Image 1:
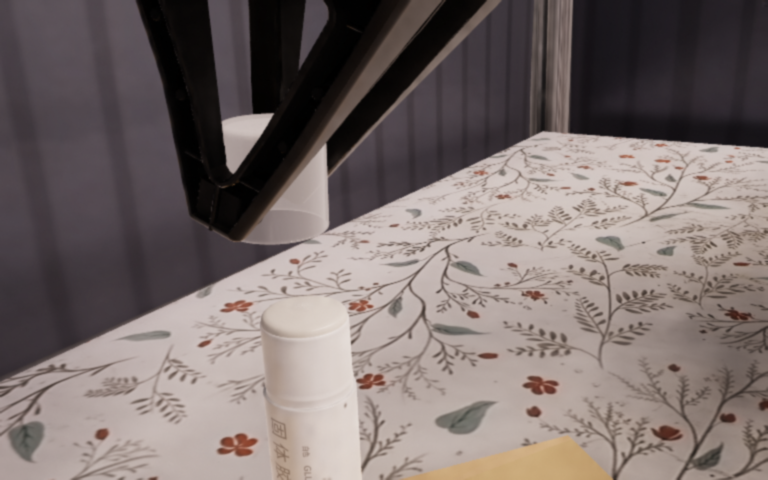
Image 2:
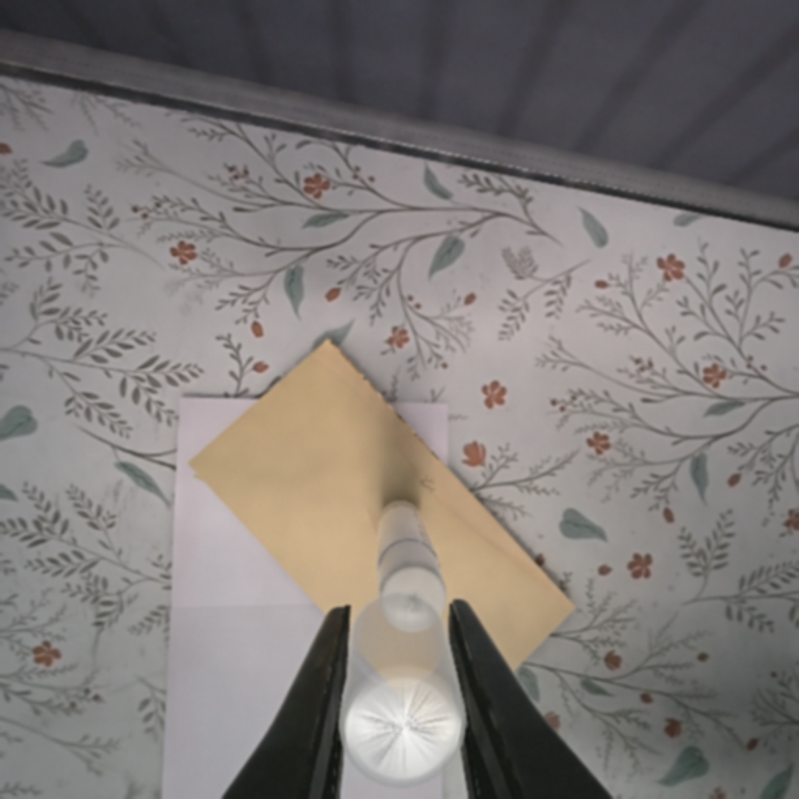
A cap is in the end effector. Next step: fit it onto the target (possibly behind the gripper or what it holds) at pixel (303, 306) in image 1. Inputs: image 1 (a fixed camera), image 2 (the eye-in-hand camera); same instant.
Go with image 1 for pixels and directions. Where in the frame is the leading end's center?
(275, 225)
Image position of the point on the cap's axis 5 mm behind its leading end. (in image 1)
(275, 206)
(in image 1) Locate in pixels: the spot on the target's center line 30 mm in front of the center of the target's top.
(294, 195)
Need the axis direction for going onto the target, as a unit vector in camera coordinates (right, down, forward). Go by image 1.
[0.04, 0.94, 0.33]
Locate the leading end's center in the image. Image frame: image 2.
(398, 640)
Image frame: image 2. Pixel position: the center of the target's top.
(413, 601)
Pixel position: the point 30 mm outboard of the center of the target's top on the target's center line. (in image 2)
(424, 663)
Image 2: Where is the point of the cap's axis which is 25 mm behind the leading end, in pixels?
(403, 726)
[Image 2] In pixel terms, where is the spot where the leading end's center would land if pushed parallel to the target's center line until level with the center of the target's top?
(395, 595)
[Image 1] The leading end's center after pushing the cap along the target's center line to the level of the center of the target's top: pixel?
(284, 314)
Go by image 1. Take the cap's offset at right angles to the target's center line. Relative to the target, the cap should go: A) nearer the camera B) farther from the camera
B
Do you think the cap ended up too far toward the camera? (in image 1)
Yes
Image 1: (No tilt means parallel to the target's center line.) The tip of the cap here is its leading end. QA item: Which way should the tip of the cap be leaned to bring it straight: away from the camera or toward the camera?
The tip should be leaned 2.1° toward the camera.
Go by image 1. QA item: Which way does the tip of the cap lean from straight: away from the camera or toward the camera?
The tip leans 2.1° away from the camera.
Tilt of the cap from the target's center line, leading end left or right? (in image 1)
left
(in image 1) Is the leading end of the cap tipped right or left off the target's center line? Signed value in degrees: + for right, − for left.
-2.6
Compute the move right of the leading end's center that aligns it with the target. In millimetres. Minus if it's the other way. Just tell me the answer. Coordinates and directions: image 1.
5.1
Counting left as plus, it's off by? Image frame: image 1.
5.1 mm
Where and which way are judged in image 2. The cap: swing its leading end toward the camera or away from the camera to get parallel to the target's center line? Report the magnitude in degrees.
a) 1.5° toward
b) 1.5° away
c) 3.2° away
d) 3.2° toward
c
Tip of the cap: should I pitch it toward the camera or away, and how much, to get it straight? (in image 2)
Away, 3.2°
